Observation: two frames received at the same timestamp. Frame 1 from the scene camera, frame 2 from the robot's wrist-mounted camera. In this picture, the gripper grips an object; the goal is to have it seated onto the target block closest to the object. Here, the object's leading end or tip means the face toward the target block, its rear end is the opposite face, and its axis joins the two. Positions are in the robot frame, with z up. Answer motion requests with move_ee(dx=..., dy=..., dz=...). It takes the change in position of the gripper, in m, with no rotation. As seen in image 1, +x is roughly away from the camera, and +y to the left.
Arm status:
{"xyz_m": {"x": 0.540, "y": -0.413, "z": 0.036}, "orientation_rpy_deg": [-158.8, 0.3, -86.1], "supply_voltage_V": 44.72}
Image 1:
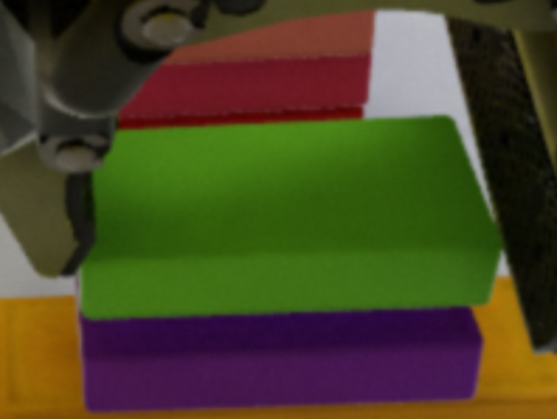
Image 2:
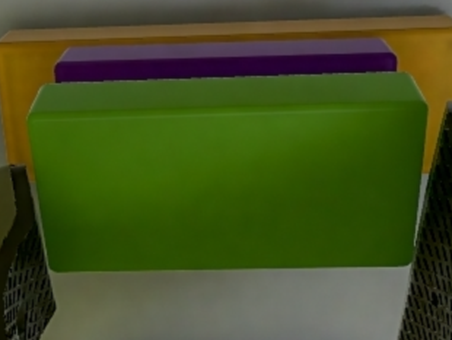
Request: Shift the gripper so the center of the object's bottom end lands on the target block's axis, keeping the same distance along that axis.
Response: move_ee(dx=0.000, dy=0.000, dz=0.000)
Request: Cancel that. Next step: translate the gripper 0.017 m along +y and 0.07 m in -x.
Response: move_ee(dx=-0.070, dy=0.017, dz=0.000)
